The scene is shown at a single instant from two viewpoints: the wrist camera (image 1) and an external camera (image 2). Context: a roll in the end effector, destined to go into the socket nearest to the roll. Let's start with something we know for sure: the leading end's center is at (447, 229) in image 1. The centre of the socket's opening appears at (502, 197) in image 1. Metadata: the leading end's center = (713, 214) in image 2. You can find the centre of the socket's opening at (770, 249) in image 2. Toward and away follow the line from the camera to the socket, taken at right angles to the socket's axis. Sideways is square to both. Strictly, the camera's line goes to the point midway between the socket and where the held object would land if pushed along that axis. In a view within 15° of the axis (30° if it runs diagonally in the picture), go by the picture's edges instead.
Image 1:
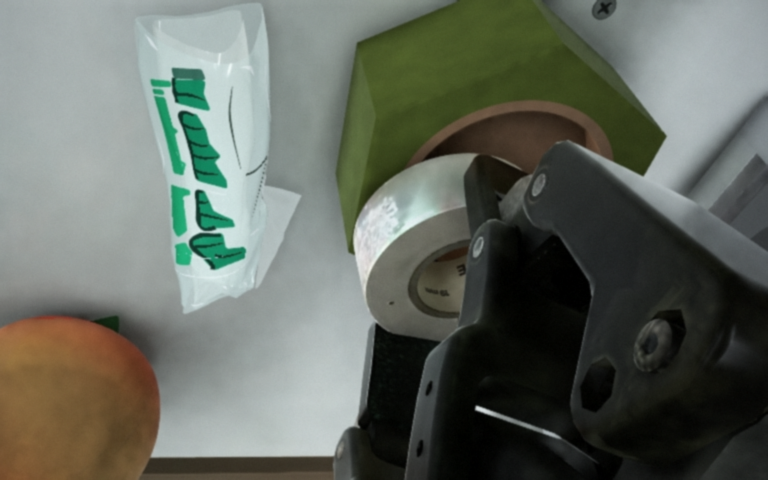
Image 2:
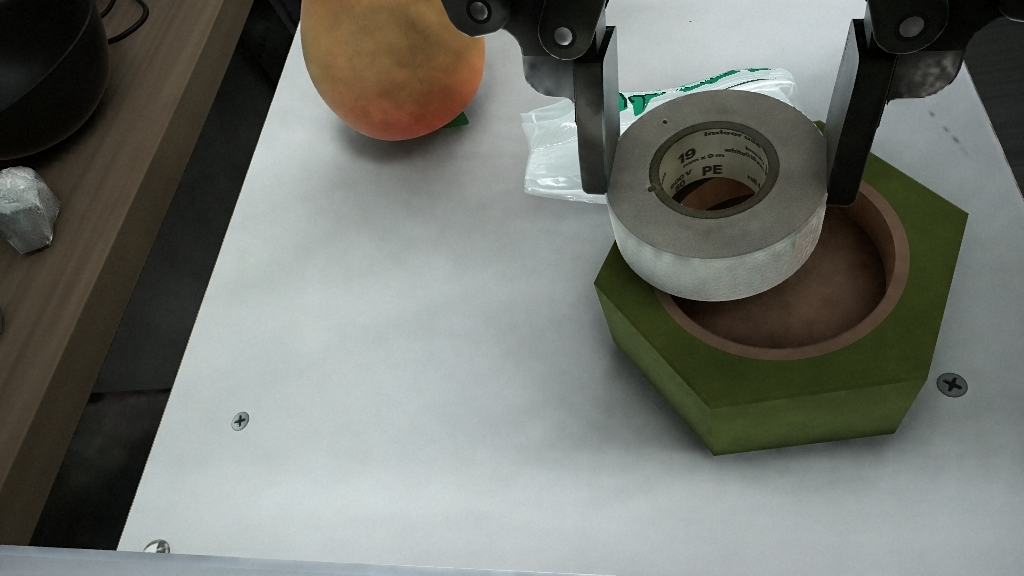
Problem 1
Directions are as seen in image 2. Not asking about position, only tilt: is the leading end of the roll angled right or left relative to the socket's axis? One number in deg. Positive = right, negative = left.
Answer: -1

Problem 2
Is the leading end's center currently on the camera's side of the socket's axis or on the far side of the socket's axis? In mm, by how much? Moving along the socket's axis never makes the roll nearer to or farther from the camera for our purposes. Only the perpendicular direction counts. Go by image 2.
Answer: far side, 10.7 mm

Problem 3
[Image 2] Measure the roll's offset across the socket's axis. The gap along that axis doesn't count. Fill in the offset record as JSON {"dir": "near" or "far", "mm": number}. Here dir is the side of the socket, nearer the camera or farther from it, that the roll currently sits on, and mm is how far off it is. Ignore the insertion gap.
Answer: {"dir": "far", "mm": 10.7}
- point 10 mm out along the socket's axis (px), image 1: (513, 221)
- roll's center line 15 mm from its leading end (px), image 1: (460, 267)
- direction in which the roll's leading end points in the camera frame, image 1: [-0.17, -0.69, 0.70]
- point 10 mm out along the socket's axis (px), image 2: (772, 226)
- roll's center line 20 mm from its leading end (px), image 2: (712, 167)
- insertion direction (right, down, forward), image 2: [0.28, 0.51, 0.82]
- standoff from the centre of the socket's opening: 1.1 mm
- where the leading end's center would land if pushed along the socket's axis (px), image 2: (713, 217)
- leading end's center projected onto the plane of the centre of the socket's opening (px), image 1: (446, 226)

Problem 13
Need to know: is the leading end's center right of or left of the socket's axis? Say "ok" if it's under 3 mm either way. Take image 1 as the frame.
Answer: left

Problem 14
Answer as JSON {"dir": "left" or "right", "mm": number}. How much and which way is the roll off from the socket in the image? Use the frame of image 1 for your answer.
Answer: {"dir": "left", "mm": 17.7}
